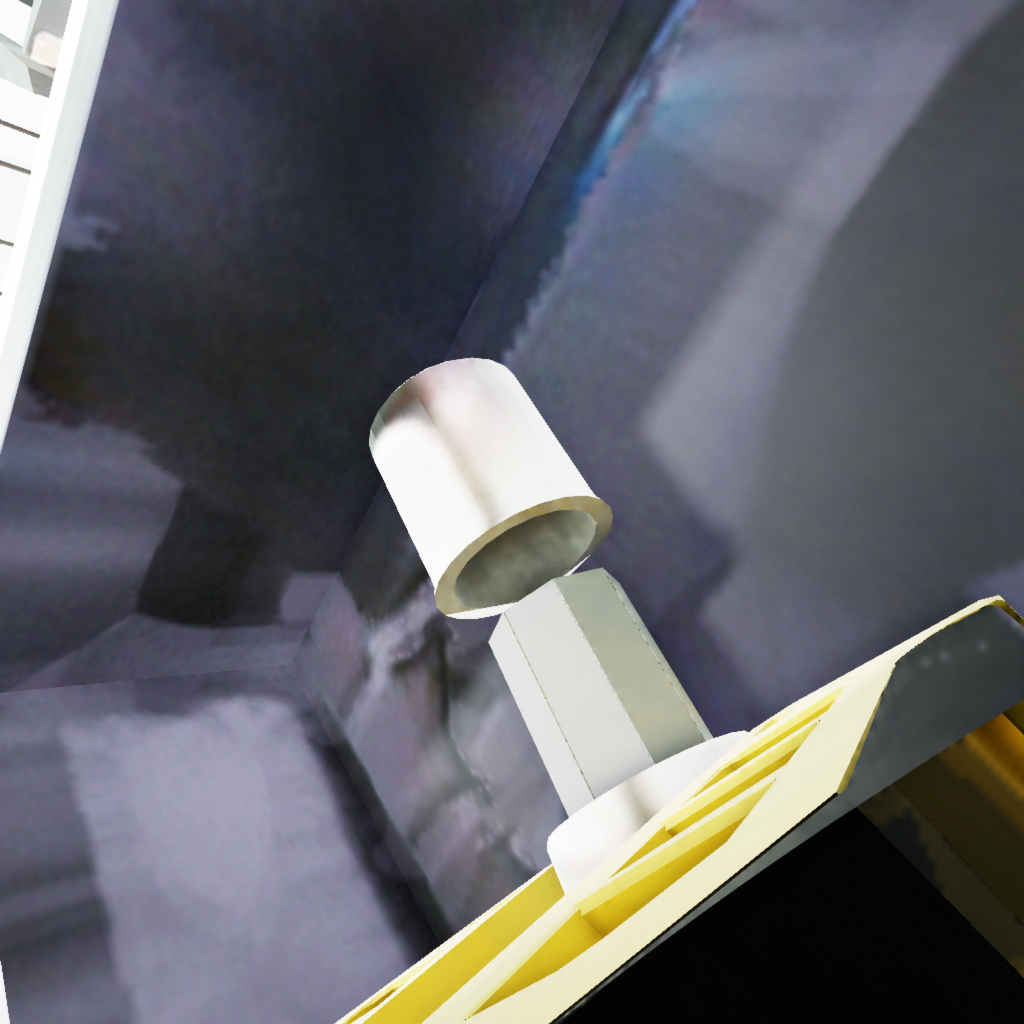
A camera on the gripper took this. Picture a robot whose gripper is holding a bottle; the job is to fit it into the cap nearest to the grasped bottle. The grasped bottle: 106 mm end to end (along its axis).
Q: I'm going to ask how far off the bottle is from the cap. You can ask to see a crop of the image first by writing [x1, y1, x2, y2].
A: [300, 370, 750, 820]
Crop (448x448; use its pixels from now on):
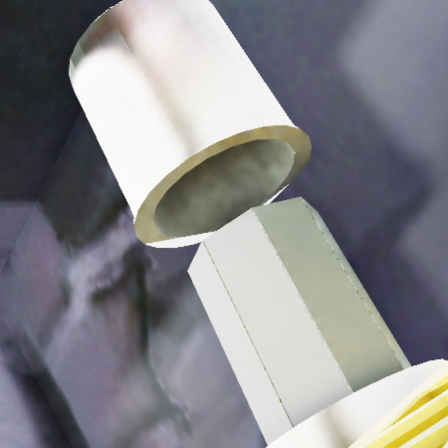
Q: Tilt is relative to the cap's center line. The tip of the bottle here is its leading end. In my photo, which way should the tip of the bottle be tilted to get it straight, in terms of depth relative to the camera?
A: Toward the camera
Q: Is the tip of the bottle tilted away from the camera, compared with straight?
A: Yes
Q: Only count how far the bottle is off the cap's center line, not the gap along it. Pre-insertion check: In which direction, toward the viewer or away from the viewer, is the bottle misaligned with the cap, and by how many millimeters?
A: Away from the viewer, 4 mm
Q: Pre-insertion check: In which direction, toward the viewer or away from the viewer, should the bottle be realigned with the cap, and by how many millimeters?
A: Toward the viewer, 4 mm
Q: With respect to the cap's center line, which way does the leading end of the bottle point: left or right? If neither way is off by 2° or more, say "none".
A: none
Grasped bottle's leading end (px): (253, 240)
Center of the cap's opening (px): (225, 190)
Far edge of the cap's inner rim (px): (240, 216)
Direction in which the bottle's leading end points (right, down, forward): [-0.41, -0.74, 0.53]
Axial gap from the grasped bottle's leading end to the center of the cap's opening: 5 mm
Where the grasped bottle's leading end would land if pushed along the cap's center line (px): (232, 203)
